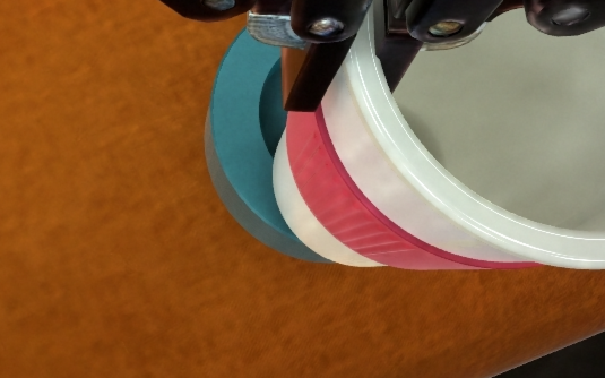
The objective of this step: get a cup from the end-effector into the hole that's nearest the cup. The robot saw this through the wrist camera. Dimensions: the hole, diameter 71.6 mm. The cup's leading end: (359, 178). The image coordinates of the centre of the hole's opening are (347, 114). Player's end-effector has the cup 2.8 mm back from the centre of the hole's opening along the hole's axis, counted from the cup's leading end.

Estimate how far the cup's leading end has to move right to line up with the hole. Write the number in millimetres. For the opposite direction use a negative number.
-2.6

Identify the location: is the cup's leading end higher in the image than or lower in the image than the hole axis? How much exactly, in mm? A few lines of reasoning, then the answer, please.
Leading end at (359, 178), hole at (347, 114)
Gap along the axis ≈ 2.8 mm
Pushed straight in, it lands at (357, 179)
Its miss has a component of 65.0 px down in the image
Scale that way ≈ 2.45 px/mm
Offset = 65.0 / 2.45 = 26.5 mm
So: lower, 26.5 mm

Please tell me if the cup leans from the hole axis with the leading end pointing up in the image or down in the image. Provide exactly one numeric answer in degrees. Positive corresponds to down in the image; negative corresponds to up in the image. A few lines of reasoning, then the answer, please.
Leading end at (359, 178)
50 mm back along its center line: (398, 150)
If it were straight, that would be at (397, 148)
The difference has a component of 1.7 px down in the image
At about 2.99 px/mm, that's 1.7 / 2.99 = 0.6 mm
Its tail end leans asin(0.6 / 50) = 1° that way, so its leading end points up in the image
So: -1

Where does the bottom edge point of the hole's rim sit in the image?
(351, 202)

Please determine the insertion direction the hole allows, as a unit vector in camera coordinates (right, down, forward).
[-0.06, 0.25, 0.97]

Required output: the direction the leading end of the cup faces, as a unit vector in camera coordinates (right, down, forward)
[-0.06, 0.24, 0.97]

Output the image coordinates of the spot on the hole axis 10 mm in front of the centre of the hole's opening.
(353, 107)

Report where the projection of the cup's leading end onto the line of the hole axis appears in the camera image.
(349, 112)
